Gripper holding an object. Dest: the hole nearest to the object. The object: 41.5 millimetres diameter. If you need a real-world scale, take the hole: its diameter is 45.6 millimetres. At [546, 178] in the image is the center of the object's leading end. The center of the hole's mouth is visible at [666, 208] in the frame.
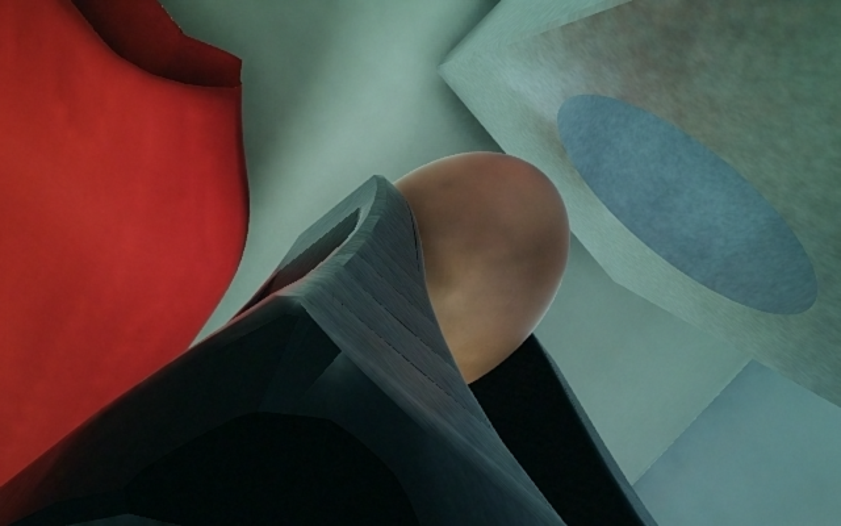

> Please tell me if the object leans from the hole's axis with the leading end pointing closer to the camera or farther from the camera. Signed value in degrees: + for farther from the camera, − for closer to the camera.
0
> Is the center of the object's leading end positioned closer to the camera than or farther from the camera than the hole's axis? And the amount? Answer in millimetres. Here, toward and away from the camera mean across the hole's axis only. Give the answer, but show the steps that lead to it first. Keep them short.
Leading end at [546, 178], hole at [666, 208]
Gap along the axis ≈ 4.4 mm
Pushed straight in, it lands at [562, 162]
Its miss has a component of 36.3 px farther from the camera
Scale that way ≈ 1.81 px/mm
Offset = 36.3 / 1.81 = 20.1 mm
=> 20.1 mm farther
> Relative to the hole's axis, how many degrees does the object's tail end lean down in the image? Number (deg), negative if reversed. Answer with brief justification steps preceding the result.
Leading end at [546, 178]
30 mm back along its center line: [435, 281]
If it were straight, that would be at [438, 284]
The difference has a component of 3.7 px up in the image
At about 4.94 px/mm, that's 3.7 / 4.94 = 0.7 mm
Its tail end leans asin(0.7 / 30) = 1° that way, so its leading end points down in the image
=> -1
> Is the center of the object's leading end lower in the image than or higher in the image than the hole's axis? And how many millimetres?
17.9 mm higher
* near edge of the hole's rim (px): [738, 172]
